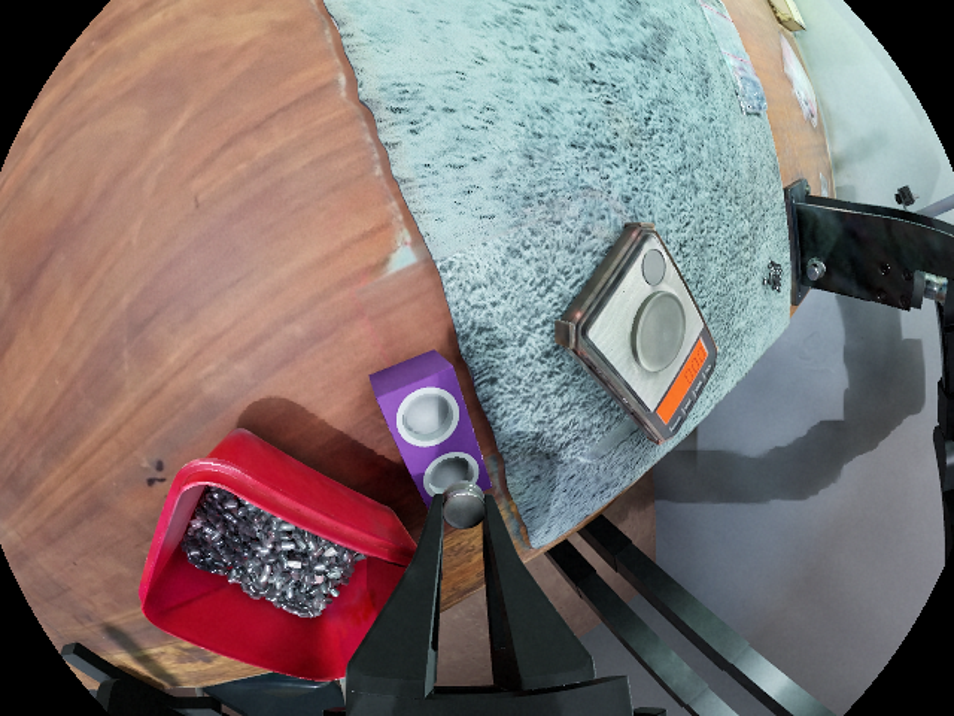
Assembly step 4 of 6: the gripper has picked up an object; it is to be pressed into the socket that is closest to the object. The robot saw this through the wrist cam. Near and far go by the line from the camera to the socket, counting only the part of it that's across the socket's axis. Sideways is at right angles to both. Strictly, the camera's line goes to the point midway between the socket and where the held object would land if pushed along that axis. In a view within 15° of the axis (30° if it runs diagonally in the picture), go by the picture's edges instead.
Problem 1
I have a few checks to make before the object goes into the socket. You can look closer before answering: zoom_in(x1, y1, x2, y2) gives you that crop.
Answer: zoom_in(390, 400, 540, 550)
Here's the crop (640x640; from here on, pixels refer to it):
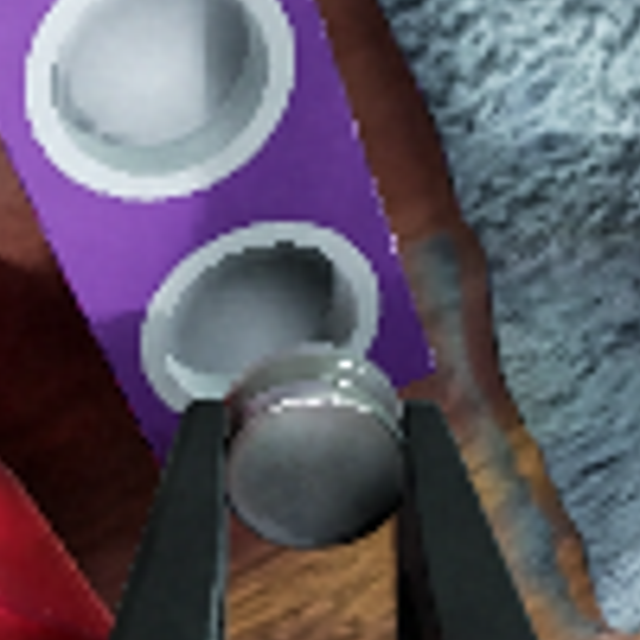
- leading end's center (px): [311, 418]
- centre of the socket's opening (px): [263, 329]
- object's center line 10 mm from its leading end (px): [314, 472]
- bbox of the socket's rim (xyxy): [165, 243, 357, 409]
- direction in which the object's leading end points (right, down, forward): [-0.06, -0.11, 0.99]
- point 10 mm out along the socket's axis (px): [295, 383]
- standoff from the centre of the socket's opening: 15.4 mm
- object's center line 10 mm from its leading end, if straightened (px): [350, 481]
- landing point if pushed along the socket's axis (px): [259, 333]
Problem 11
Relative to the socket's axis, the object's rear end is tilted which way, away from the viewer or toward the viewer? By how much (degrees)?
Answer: toward, 16°
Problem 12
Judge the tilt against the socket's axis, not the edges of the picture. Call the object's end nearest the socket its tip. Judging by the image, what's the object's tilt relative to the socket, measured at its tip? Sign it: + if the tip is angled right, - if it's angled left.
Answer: 13°
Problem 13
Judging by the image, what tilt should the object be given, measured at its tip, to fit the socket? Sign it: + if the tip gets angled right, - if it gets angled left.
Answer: -13°
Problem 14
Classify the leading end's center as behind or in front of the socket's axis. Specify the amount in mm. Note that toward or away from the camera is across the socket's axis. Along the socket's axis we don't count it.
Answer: behind, 0.3 mm
